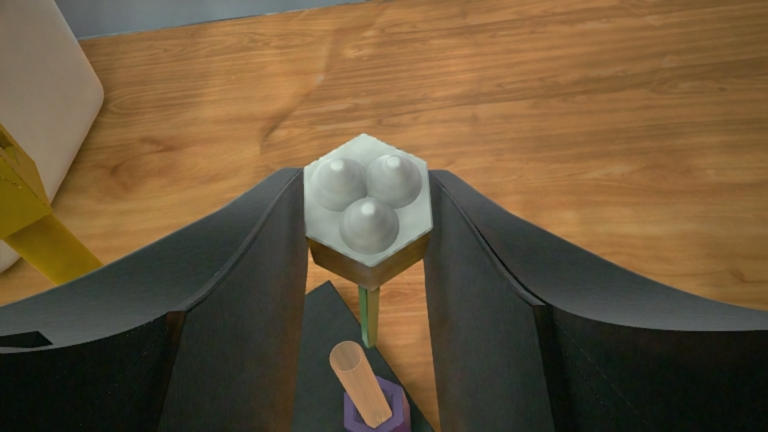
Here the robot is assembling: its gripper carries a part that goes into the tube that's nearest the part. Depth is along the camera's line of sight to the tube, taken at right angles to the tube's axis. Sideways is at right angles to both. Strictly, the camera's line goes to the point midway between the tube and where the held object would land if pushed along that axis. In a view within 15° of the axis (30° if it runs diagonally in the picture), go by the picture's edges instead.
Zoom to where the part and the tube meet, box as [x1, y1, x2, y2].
[300, 250, 450, 400]
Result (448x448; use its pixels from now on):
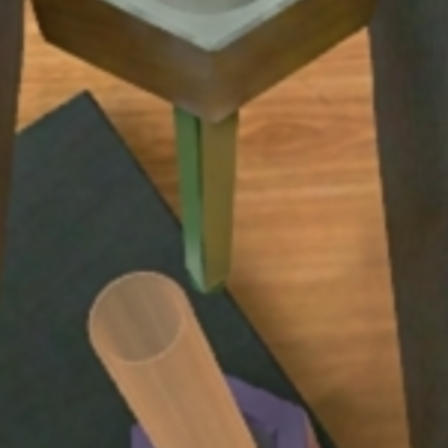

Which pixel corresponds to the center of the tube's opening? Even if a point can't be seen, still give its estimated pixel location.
[138, 319]

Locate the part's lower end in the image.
[208, 277]

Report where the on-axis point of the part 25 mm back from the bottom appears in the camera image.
[208, 241]

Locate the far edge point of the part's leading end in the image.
[201, 261]

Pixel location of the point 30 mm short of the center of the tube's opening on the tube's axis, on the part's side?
[79, 207]

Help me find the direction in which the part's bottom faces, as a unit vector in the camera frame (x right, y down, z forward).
[-0.02, 0.35, 0.94]

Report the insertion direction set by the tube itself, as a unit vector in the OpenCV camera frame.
[0.17, 0.58, 0.80]

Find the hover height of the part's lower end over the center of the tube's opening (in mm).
1

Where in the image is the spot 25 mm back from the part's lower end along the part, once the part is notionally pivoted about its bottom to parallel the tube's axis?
[167, 182]

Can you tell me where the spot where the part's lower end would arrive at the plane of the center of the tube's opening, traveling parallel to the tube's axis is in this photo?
[210, 281]

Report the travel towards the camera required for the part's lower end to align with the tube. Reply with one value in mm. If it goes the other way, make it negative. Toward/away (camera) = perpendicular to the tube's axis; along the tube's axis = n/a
0

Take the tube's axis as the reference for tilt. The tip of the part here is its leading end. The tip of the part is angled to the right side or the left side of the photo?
It is angled to the left side.

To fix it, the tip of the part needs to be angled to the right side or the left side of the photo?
It needs to be angled to the right side.

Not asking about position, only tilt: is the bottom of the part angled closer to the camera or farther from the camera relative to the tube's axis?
Farther

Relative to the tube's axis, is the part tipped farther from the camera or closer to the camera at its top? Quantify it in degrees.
19° closer
